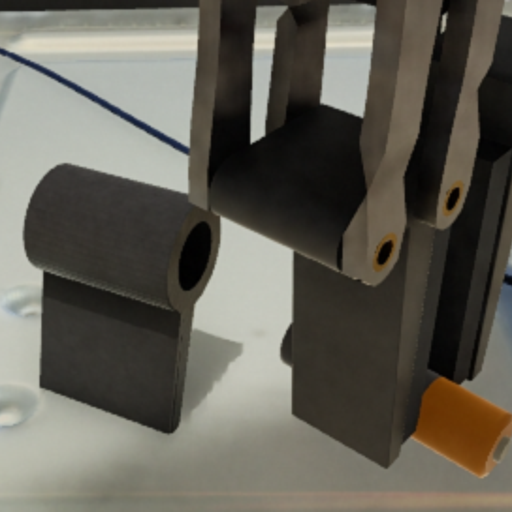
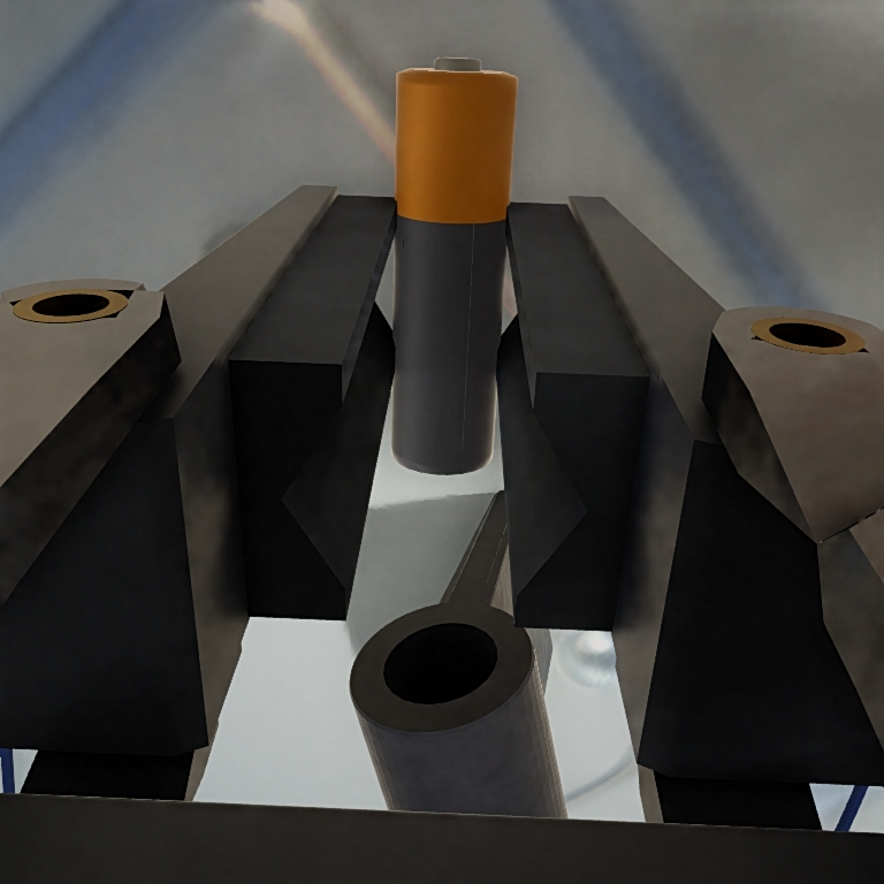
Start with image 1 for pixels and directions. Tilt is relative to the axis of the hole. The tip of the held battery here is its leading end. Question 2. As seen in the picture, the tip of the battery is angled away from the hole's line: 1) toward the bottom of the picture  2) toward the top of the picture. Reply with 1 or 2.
2
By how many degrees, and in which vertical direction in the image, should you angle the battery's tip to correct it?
11° down
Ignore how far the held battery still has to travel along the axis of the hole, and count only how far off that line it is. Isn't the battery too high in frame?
No
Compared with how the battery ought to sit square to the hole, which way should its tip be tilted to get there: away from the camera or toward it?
Toward it
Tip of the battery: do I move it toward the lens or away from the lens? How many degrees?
Toward the lens, 8°
